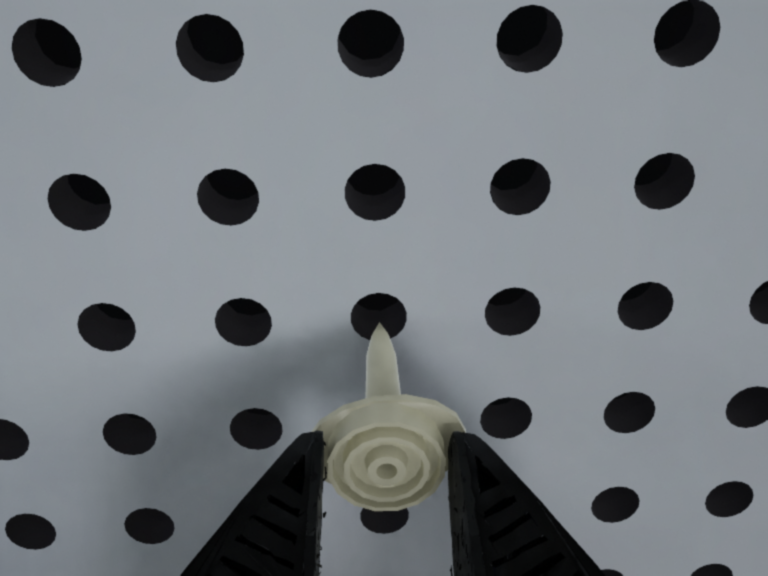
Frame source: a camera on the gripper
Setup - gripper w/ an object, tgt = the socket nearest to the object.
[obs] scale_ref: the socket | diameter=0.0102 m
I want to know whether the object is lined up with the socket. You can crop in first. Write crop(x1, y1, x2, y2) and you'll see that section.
crop(270, 230, 480, 440)
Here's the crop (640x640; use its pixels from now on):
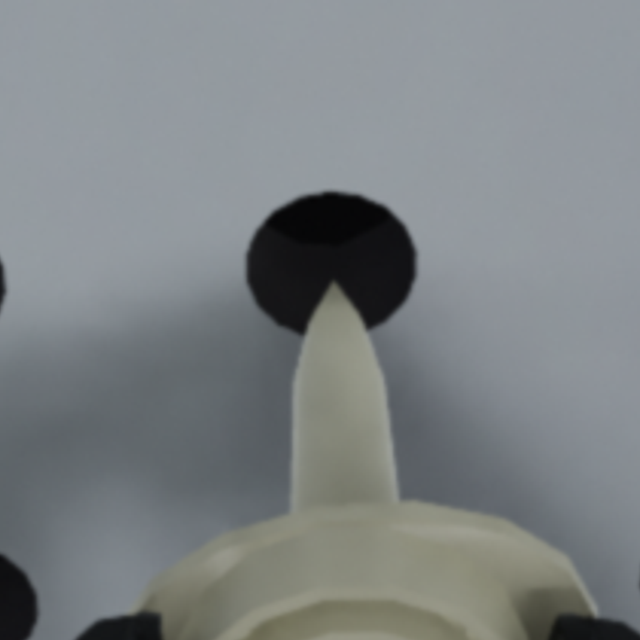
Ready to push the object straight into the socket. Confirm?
Yes. It's lined up and straight, so push it straight in.
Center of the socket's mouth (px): (331, 266)
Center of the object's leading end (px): (333, 280)
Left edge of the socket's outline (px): (244, 272)
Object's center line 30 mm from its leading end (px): (349, 613)
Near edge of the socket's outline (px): (325, 191)
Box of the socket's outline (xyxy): [246, 192, 416, 337]
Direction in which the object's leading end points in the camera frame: [-0.03, -0.51, 0.86]
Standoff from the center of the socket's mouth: 1.2 mm
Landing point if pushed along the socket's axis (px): (332, 269)
